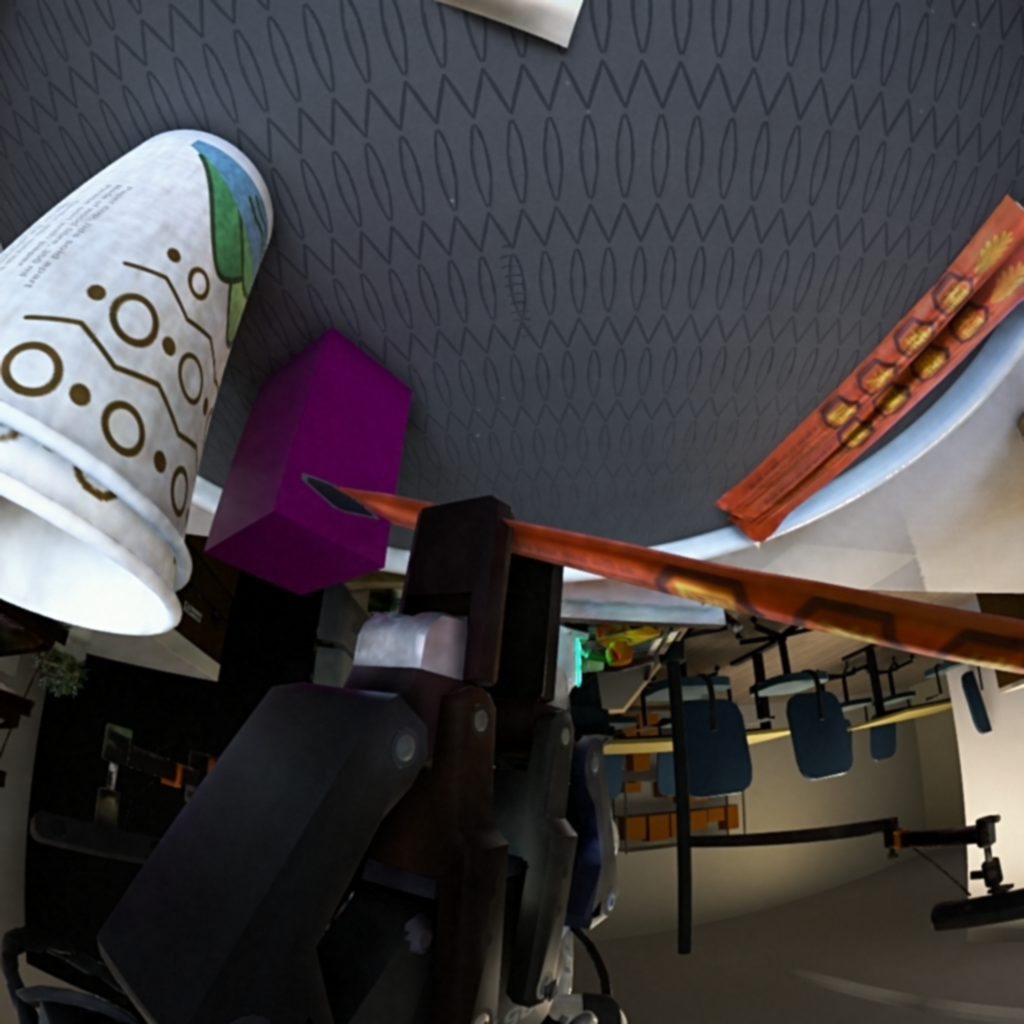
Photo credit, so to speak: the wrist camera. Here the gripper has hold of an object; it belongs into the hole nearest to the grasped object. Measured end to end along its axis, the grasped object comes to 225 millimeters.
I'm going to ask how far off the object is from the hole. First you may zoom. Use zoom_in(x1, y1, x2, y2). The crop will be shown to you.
zoom_in(190, 150, 700, 660)
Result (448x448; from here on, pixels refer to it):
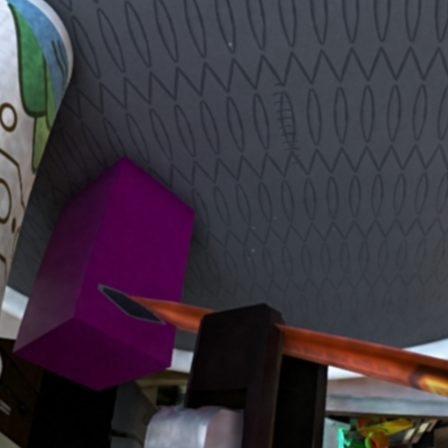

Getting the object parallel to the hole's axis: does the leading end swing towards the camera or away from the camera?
towards

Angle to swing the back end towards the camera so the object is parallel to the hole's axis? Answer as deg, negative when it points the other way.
-14

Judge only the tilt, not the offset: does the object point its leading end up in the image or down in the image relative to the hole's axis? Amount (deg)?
22 degrees up

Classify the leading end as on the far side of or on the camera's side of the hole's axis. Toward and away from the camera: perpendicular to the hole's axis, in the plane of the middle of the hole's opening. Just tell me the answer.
camera's side
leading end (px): [154, 312]
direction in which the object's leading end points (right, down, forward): [-0.79, -0.15, 0.60]
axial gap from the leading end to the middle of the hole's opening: 16 mm
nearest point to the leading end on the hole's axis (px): [161, 293]
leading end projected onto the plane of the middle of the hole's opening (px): [125, 325]
